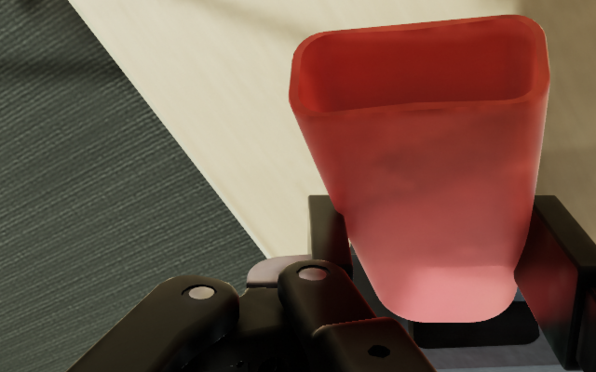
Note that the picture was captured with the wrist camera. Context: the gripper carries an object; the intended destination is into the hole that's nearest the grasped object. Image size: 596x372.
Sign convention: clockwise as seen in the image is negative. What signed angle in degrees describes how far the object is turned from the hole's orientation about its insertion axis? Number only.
-2

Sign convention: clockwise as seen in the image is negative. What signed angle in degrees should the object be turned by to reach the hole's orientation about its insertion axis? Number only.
2

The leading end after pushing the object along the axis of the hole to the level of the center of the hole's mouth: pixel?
(451, 318)

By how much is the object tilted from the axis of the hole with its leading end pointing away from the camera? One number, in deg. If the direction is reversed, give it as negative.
4

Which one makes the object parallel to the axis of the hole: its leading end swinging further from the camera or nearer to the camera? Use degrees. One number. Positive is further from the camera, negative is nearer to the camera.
-4

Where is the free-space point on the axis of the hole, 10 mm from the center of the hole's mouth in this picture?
(470, 300)

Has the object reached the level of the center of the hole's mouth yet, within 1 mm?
No

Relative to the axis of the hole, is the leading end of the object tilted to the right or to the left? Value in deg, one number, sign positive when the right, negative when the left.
-1

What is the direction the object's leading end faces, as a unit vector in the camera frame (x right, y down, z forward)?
[0.22, 0.50, 0.84]

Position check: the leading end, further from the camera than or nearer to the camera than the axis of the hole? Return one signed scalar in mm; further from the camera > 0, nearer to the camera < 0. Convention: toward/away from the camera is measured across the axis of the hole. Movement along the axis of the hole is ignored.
-0.1

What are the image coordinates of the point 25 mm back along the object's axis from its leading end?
(442, 263)

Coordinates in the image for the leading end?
(448, 299)

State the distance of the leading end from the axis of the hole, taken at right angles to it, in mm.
6.2
